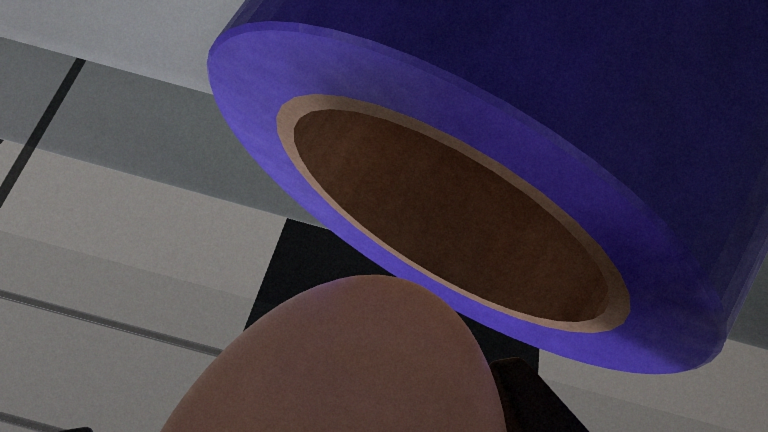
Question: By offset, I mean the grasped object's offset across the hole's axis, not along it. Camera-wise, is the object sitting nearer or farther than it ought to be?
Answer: farther
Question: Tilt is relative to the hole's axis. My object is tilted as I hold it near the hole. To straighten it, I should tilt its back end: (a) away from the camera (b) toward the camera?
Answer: a
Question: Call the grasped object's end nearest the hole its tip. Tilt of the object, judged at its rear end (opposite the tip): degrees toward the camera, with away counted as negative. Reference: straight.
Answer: 4°
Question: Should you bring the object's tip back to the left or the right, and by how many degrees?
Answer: The right, 10°
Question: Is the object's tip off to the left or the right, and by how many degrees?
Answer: The left, 10°
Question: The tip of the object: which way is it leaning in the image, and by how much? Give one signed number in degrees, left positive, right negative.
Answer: 10°
